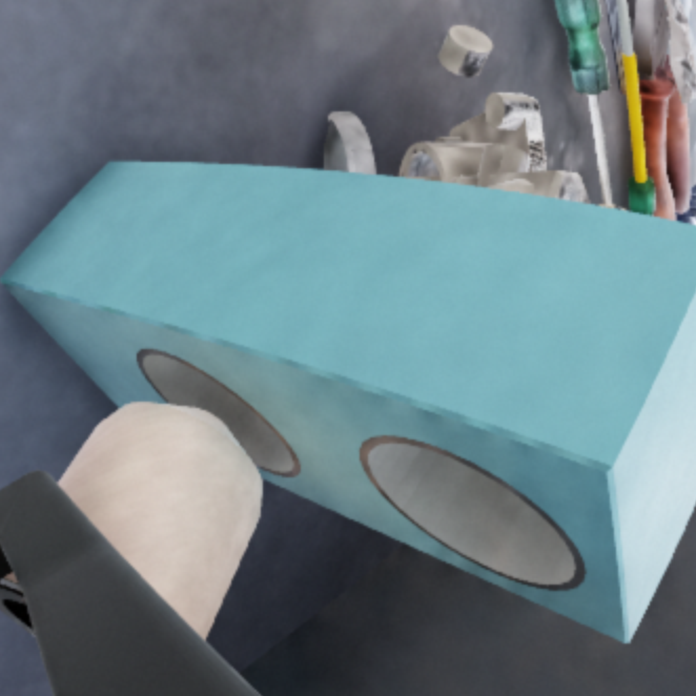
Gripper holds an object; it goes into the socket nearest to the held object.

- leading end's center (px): (205,424)
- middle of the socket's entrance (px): (216,415)
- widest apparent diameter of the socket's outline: 184 px
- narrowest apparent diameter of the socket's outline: 47 px
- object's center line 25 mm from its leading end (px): (134,549)
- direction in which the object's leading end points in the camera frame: [0.38, -0.81, 0.44]
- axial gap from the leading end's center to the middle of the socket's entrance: 4.2 mm
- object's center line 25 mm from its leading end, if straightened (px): (116,544)
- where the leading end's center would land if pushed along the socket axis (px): (219,405)
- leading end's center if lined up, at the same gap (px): (202,433)
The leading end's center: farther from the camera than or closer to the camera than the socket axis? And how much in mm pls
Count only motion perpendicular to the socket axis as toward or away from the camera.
closer, 6.6 mm
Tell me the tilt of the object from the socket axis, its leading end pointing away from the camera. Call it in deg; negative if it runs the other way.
+13.4
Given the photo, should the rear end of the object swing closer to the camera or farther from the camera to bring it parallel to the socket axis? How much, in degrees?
farther, 13.4°
